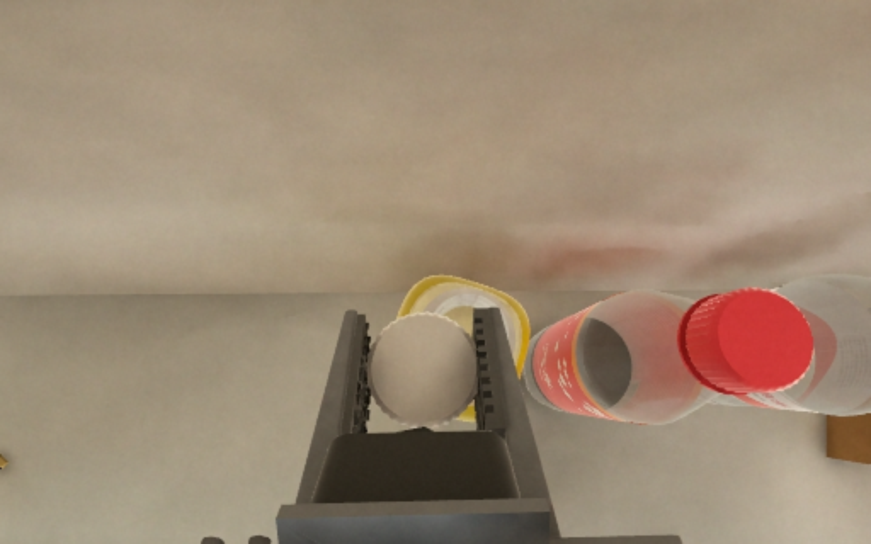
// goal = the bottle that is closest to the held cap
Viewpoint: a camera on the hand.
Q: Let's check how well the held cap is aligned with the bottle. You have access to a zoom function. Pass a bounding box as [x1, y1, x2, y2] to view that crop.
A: [220, 234, 530, 544]
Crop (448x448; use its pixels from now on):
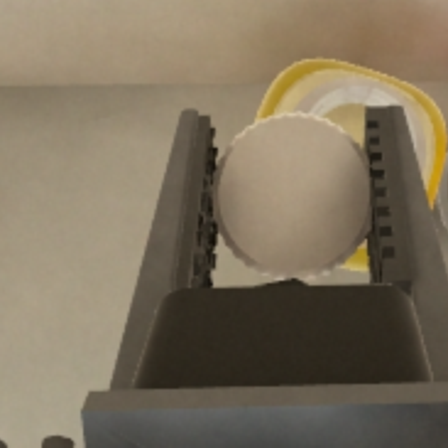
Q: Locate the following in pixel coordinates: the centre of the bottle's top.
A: [359, 142]
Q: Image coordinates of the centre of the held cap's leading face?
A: [294, 202]
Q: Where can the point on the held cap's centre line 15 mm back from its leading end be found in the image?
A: [293, 192]
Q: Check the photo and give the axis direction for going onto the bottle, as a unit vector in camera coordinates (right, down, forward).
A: [-0.02, 0.22, 0.98]
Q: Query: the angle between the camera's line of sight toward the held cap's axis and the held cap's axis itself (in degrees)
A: 7°
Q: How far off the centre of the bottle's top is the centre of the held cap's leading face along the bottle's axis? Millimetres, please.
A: Can't tell exactly when looking along the axis: probably 1 to 18 mm. A side view would help.
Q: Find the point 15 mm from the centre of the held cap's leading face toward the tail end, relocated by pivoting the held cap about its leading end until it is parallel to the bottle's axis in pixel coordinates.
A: [294, 200]
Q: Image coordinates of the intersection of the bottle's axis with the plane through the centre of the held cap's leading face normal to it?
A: [363, 137]
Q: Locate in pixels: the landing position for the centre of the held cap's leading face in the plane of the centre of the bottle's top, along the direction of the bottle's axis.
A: [294, 203]
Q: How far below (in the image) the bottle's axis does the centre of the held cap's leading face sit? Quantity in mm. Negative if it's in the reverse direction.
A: 12.9
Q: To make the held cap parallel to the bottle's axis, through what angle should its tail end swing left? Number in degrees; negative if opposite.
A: 0
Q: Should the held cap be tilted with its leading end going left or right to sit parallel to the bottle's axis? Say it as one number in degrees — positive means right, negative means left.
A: 0
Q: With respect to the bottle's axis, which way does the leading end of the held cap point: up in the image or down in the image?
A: down
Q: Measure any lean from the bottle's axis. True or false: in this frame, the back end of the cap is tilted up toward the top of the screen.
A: True
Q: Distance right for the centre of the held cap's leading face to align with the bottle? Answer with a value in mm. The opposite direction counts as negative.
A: 14.0
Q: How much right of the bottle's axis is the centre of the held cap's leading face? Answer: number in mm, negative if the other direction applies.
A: -14.0
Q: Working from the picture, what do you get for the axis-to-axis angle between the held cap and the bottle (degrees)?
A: 5°
